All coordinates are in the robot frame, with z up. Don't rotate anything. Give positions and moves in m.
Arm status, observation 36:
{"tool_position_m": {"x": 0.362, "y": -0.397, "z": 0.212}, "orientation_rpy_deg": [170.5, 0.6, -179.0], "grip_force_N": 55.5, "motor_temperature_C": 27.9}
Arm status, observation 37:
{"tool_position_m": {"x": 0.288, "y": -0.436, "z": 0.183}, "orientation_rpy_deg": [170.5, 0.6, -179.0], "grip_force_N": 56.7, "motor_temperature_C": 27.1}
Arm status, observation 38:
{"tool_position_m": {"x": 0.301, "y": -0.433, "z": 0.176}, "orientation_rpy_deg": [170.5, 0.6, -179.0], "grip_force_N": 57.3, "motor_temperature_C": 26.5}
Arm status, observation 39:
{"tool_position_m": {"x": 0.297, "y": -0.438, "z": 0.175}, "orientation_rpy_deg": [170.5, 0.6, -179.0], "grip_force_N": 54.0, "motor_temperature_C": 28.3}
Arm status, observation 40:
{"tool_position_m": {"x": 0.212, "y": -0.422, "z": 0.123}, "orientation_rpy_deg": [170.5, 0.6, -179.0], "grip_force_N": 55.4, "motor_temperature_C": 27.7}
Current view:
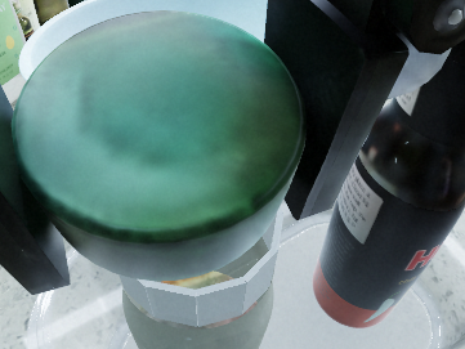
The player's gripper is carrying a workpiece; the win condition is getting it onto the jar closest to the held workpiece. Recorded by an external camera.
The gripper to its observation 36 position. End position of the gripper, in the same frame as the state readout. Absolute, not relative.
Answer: {"x": 0.362, "y": -0.397, "z": 0.212}
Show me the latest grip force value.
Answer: 55.4 N
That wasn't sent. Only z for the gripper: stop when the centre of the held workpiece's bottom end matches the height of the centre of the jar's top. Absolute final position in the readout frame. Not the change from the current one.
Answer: {"x": 0.212, "y": -0.422, "z": 0.106}
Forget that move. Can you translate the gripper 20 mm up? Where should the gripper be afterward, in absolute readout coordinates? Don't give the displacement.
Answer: {"x": 0.212, "y": -0.422, "z": 0.143}
